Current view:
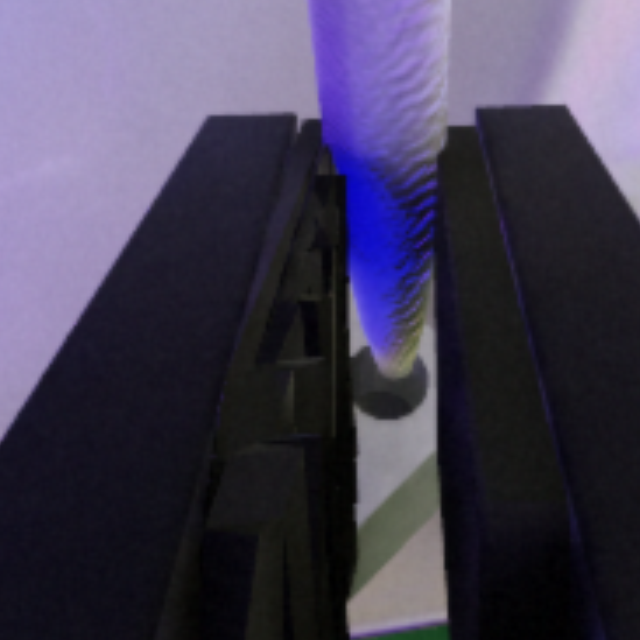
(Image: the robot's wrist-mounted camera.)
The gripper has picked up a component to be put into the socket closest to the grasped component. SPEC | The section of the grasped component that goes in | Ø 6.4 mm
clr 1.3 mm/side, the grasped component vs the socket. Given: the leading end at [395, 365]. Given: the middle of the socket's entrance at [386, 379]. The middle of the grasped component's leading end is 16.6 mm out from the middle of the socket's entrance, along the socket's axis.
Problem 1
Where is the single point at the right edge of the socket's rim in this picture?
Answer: [429, 386]

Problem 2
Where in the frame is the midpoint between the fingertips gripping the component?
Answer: [390, 297]

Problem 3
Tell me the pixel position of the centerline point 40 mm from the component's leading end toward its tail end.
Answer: [384, 82]

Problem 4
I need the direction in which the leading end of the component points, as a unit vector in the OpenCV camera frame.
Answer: [0.05, 0.54, 0.84]

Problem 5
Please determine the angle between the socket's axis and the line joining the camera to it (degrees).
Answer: 21°

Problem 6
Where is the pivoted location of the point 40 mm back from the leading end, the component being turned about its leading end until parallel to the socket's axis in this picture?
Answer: [433, 125]

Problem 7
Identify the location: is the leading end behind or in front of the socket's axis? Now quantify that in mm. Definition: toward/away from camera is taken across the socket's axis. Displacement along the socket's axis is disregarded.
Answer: In front, 4.8 mm

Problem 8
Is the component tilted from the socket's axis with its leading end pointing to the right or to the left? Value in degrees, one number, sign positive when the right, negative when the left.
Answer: 5

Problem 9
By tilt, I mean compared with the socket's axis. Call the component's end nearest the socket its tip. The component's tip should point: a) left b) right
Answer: a
